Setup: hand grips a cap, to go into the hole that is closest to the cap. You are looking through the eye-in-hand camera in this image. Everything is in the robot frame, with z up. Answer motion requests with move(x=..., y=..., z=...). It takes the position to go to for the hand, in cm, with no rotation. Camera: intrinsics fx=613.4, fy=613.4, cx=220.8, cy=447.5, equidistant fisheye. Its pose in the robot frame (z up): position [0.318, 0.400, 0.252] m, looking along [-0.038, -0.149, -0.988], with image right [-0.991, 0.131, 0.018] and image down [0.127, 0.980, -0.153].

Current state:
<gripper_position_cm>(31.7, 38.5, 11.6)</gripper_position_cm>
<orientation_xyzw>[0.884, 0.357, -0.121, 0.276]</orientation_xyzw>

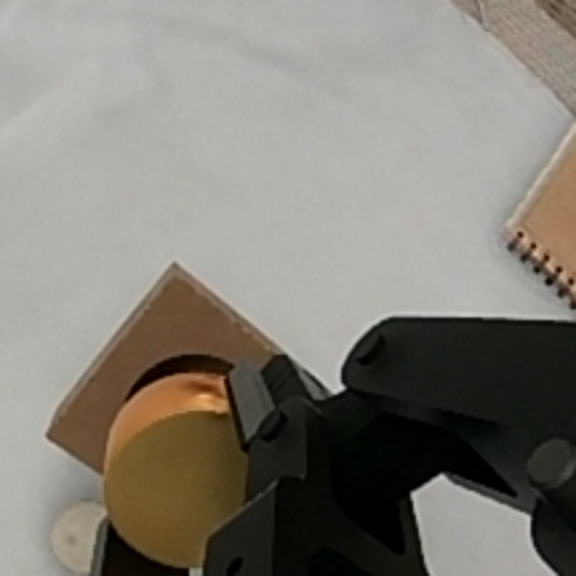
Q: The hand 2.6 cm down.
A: move(x=31.7, y=38.5, z=9.0)

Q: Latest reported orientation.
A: [0.884, 0.357, -0.121, 0.276]
